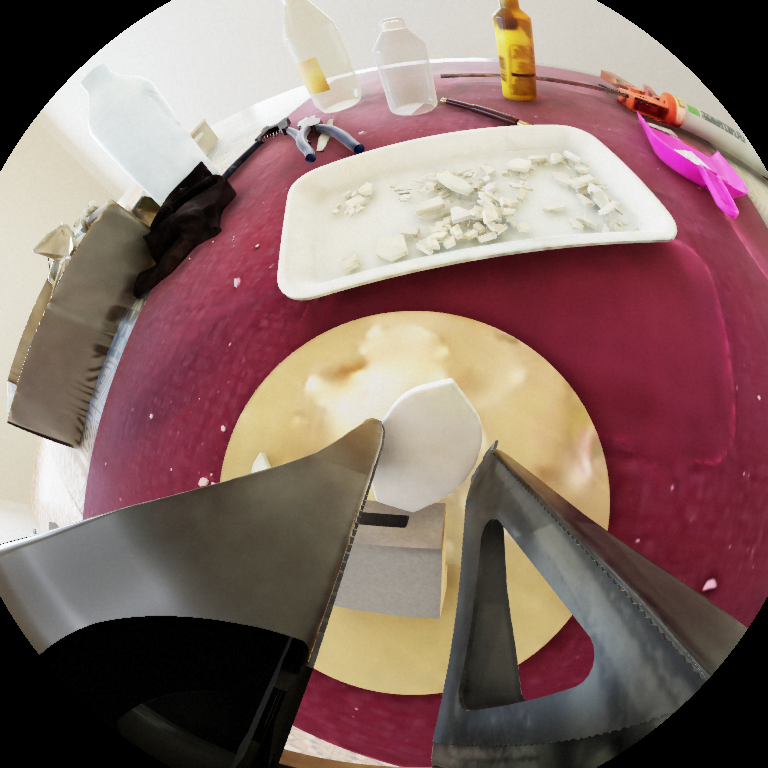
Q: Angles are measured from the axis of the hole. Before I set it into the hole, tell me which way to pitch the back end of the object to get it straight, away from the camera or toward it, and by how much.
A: Away from the camera by 17°

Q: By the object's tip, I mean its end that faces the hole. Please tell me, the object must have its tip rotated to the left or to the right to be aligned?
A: To the right.

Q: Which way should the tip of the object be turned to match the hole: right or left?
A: Right

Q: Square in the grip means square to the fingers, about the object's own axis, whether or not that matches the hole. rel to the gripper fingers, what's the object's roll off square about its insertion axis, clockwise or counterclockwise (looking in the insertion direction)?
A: clockwise

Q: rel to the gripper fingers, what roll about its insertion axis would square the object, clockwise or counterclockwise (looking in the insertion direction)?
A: counterclockwise

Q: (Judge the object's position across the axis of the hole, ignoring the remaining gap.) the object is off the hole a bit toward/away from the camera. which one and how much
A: toward, 4.7 mm

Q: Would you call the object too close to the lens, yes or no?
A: Yes

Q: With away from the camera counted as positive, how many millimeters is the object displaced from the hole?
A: -4.7 mm

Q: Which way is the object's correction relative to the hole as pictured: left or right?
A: Left

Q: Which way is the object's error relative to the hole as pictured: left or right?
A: Right
